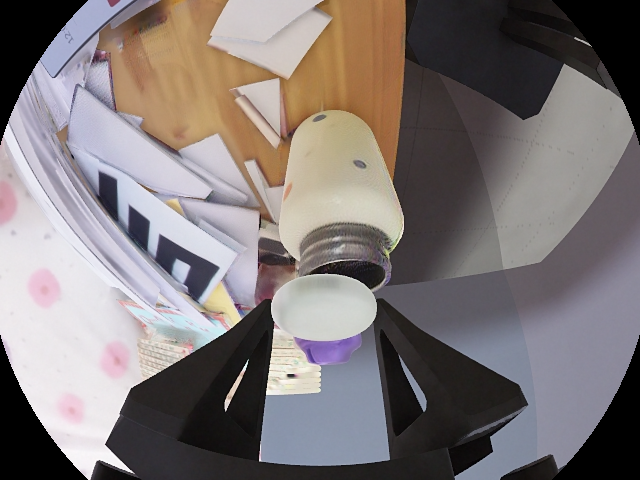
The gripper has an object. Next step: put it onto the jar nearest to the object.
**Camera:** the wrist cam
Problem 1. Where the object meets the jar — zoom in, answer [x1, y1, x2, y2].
[210, 180, 480, 450]
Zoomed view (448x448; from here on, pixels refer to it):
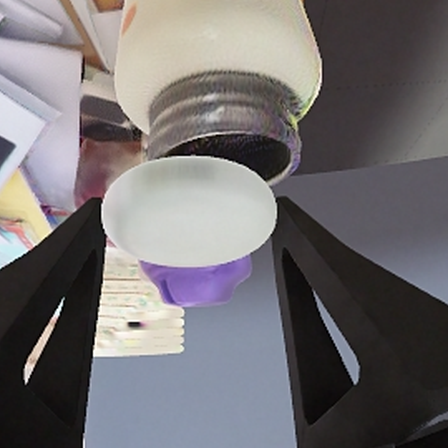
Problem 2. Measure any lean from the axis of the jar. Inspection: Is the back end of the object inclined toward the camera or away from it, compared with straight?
The back end is inclined 10° toward the camera.
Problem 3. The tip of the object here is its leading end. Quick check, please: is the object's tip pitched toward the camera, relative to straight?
No
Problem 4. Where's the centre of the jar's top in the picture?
(226, 168)
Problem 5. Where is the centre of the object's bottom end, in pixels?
(188, 197)
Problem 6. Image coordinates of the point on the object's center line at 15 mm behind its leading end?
(189, 242)
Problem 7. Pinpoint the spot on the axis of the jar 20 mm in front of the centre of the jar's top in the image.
(230, 229)
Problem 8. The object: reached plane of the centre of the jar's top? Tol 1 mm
no
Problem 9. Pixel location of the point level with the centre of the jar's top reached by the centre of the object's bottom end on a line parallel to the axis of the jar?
(188, 169)
